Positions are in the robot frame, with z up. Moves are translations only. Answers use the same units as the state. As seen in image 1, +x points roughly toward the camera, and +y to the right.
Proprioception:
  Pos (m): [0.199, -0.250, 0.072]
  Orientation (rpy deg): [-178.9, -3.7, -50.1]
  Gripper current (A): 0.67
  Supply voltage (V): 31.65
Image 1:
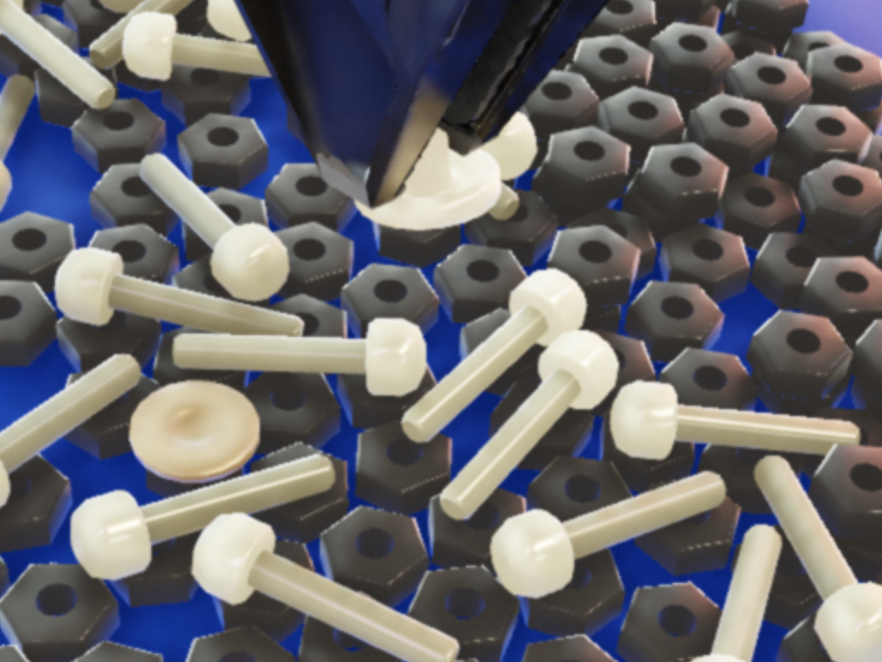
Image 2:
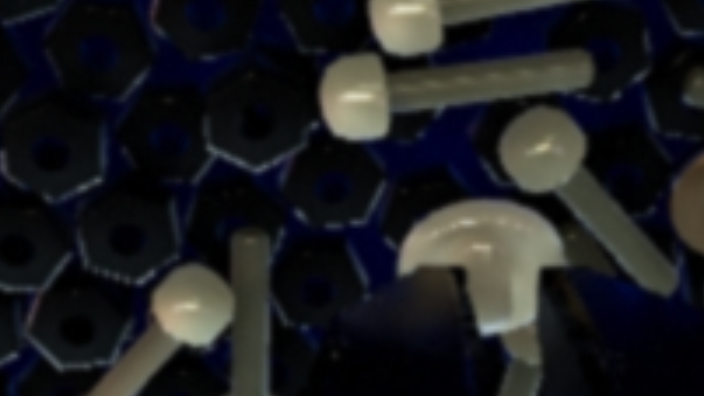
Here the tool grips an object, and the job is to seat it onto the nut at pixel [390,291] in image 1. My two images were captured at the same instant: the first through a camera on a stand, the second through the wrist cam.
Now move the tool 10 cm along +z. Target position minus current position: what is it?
[0.000, 0.000, 0.100]
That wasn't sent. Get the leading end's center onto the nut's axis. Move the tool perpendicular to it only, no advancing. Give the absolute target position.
[0.194, -0.252, 0.072]
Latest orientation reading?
[-178.9, -3.7, -50.1]
